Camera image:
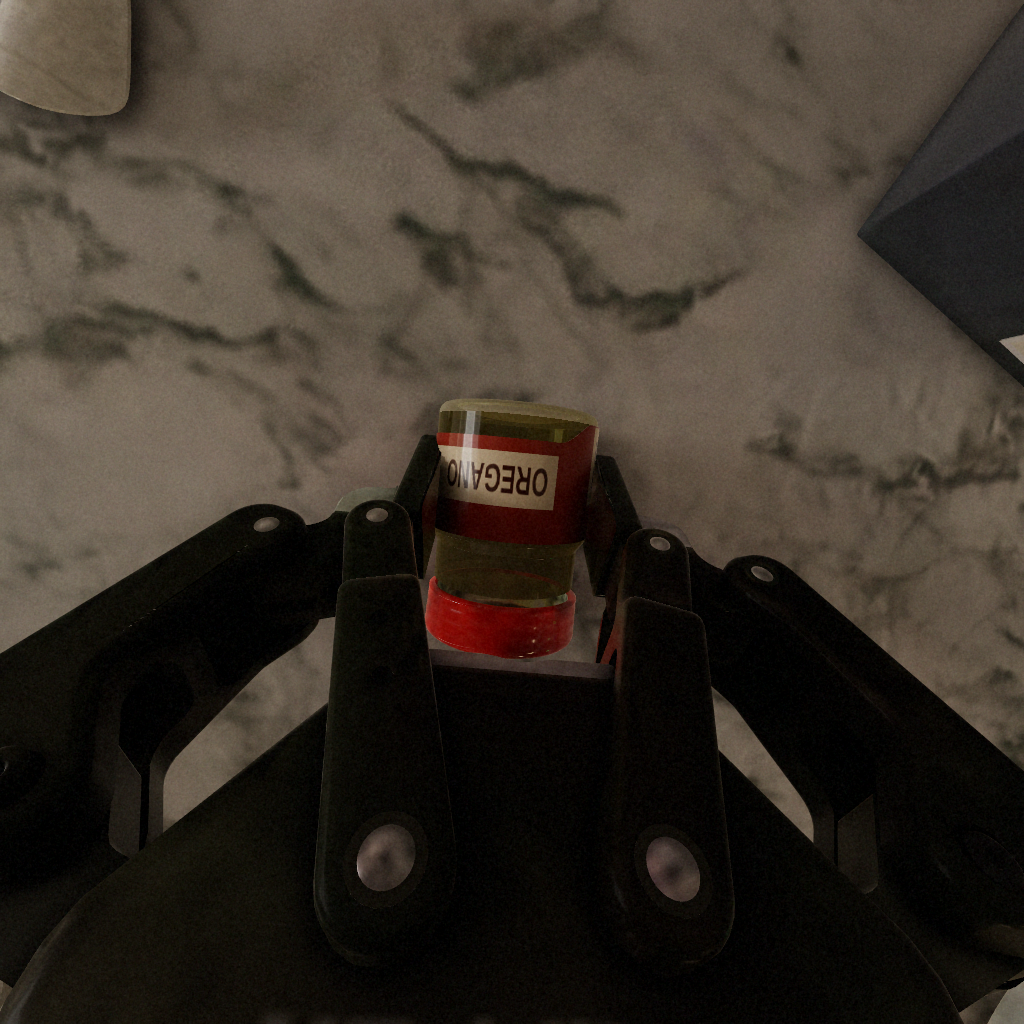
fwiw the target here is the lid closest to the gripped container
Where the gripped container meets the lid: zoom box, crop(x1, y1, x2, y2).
crop(280, 290, 650, 660)
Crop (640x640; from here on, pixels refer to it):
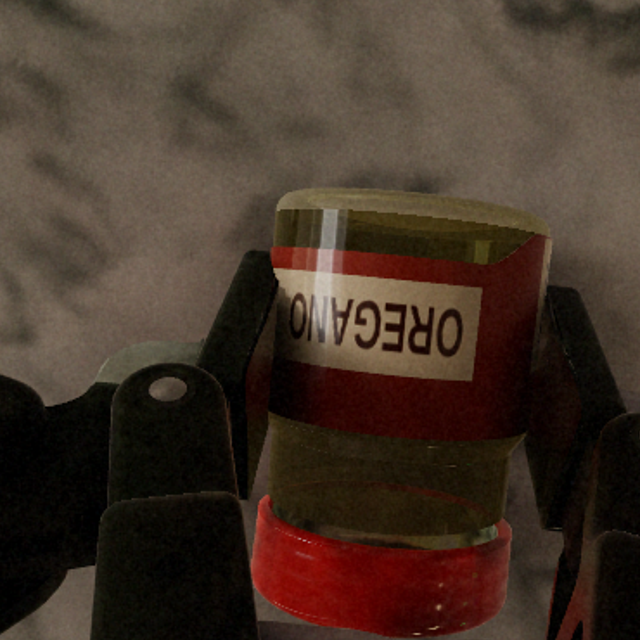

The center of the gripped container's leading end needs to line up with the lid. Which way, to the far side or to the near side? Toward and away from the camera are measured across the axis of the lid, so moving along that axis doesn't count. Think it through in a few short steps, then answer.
Leading end at (386, 496), lid at (386, 511)
Gap along the axis ≈ 3.1 mm
Pushed straight in, it lands at (384, 514)
Its miss has a component of 3.4 px to the near side
Scale that way ≈ 1.6 px/mm
Offset = 3.4 / 1.6 = 2.1 mm
So: far side

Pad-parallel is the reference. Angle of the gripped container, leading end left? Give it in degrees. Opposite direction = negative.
-1

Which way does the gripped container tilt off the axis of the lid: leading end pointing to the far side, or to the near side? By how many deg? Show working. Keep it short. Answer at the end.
If it were straight, the gripped container would be seen about 75° from end-on
It's seen about 74° from end-on
Its tail end leans 75 - 74 = 1° to the near side, so its leading end points to the far side
So: 1 degree to the far side

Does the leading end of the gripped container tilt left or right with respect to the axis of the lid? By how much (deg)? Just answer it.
1 degree right

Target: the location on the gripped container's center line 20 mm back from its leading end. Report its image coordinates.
(397, 380)

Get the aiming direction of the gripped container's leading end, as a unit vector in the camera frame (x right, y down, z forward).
[-0.09, 0.99, 0.13]

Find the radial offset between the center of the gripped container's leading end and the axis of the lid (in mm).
2.1
